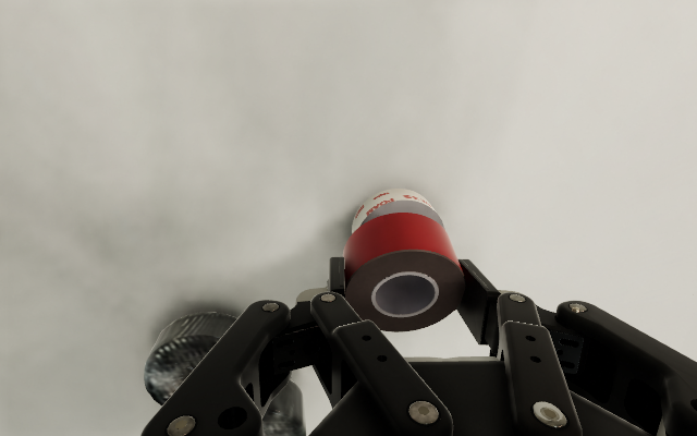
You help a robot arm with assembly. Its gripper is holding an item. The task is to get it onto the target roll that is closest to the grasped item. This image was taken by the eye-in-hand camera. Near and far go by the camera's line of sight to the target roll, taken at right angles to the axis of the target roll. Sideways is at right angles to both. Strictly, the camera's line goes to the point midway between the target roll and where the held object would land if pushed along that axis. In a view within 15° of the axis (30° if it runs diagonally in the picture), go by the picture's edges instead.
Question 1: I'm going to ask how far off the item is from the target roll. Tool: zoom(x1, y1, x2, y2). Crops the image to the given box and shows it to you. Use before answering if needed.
zoom(300, 170, 470, 340)
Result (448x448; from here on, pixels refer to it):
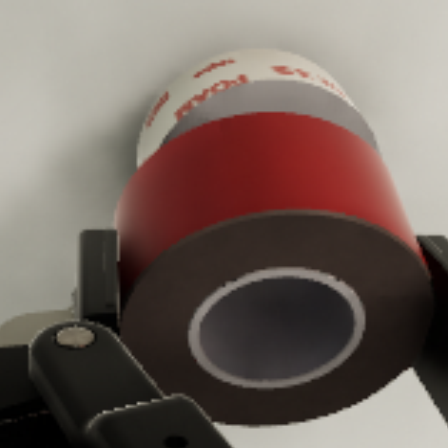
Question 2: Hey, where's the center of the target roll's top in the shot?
[264, 191]
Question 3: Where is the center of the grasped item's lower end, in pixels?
[256, 225]
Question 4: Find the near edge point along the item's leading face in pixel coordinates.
[206, 121]
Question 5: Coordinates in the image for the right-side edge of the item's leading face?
[396, 181]
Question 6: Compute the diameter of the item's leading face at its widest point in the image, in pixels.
286
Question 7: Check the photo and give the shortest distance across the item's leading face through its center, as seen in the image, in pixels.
207
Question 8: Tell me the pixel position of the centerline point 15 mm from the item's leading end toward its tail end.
[268, 285]
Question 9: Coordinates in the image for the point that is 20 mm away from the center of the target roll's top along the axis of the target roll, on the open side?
[290, 247]
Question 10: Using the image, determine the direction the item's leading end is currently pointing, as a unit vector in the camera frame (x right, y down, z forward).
[-0.04, -0.60, 0.80]
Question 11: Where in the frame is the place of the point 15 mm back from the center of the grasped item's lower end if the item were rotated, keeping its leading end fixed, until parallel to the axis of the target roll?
[274, 270]
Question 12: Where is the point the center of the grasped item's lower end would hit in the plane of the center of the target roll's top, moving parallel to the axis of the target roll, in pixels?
[249, 209]
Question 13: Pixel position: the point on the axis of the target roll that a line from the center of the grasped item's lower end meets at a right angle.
[272, 207]
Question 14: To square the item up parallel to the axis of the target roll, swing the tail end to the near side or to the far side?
Near side
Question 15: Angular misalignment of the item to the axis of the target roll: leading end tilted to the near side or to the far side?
Near side
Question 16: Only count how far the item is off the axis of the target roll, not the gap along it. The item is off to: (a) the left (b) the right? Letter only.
a
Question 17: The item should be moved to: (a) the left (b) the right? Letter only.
b
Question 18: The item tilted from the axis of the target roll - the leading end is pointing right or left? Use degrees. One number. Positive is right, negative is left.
8
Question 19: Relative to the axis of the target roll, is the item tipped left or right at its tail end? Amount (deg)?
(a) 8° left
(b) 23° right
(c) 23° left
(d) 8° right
a
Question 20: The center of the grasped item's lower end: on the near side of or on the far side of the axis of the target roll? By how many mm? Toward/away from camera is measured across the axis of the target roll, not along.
2 mm to the far side
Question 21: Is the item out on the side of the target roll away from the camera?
Yes
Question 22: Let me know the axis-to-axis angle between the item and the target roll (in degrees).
13
